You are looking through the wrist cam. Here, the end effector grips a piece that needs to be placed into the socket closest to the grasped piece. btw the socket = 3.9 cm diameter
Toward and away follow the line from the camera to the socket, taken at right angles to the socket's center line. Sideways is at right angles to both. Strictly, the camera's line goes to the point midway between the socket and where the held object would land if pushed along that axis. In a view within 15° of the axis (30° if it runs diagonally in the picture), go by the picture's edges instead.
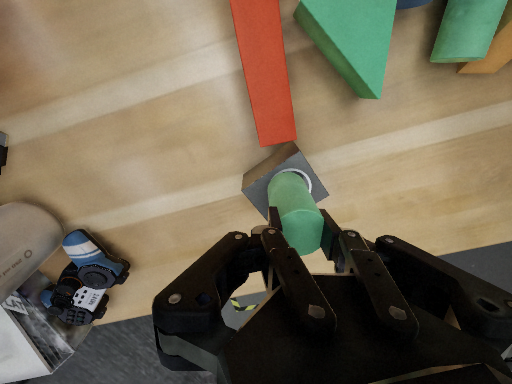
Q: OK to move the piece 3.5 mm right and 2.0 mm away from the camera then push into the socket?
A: Yes. It's already straight, so go ahead.
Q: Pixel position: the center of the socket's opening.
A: (289, 188)
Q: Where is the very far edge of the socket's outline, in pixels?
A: (295, 204)
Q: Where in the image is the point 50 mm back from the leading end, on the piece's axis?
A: (294, 216)
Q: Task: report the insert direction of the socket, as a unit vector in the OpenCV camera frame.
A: [-0.01, -0.43, 0.90]
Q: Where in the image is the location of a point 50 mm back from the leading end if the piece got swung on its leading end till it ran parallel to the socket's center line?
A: (294, 216)
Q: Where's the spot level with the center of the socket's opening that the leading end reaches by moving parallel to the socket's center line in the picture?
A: (286, 188)
